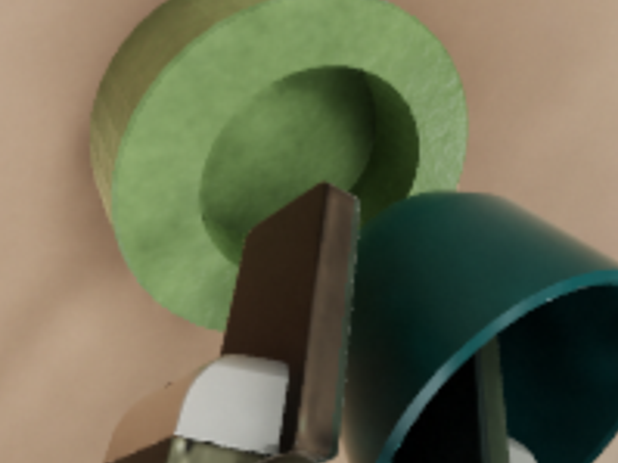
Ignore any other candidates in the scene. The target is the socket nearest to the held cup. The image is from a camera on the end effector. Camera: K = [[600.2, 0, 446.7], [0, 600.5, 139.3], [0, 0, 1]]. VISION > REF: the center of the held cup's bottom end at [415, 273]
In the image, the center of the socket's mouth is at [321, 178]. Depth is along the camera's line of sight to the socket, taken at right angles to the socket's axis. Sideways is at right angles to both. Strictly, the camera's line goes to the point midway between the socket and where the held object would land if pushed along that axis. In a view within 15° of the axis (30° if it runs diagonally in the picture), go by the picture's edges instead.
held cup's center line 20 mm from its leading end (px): [461, 331]
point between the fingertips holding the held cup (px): [376, 251]
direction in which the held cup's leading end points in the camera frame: [-0.52, -0.43, 0.74]
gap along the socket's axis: 0.0341 m
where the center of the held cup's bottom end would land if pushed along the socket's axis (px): [347, 205]
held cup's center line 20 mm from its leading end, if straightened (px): [467, 325]

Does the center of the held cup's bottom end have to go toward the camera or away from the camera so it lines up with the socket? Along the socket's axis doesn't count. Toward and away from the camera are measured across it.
toward

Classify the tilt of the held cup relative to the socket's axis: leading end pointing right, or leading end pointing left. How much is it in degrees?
5 degrees right

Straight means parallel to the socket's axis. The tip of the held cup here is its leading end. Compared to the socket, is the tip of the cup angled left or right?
Right.
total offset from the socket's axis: 0.0127 m
